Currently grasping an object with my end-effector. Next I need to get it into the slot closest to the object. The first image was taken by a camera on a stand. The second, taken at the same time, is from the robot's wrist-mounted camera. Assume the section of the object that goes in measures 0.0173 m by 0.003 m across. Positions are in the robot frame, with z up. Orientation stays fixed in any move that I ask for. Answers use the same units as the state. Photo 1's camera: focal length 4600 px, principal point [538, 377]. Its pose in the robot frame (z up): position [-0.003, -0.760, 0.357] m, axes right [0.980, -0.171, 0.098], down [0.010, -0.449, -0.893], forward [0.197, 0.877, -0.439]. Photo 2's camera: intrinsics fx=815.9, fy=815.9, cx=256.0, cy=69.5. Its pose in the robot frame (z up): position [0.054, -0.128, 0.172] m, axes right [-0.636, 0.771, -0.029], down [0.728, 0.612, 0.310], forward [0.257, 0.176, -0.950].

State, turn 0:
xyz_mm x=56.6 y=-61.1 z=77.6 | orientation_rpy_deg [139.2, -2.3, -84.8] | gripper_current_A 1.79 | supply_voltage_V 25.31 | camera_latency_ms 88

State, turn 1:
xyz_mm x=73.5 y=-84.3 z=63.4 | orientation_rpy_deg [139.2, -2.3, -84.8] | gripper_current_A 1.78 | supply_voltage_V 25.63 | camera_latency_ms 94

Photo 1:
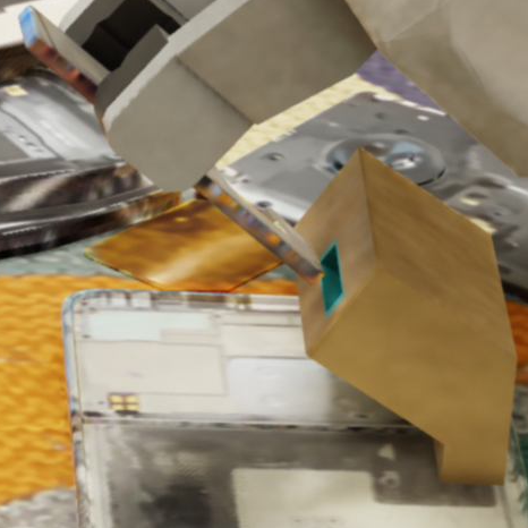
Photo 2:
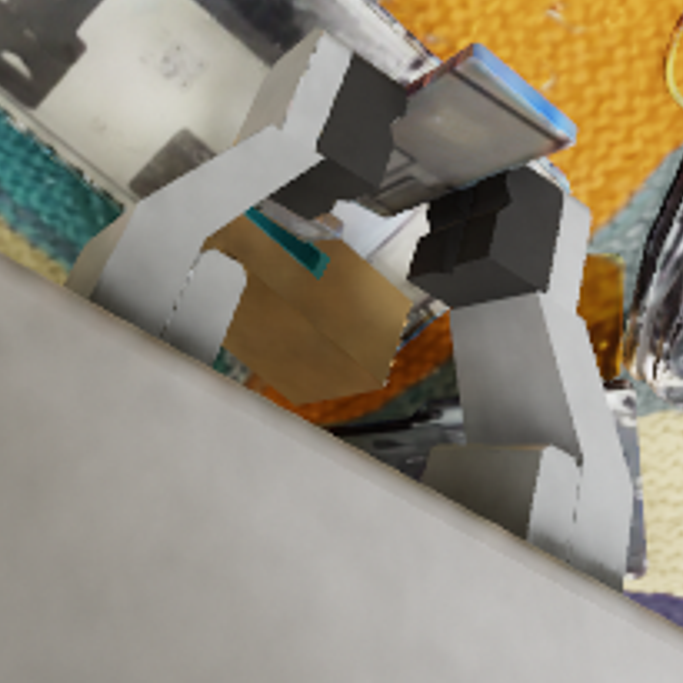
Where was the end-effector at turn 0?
x=56.6 y=-61.1 z=77.6

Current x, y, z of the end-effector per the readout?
x=73.5 y=-84.3 z=63.4
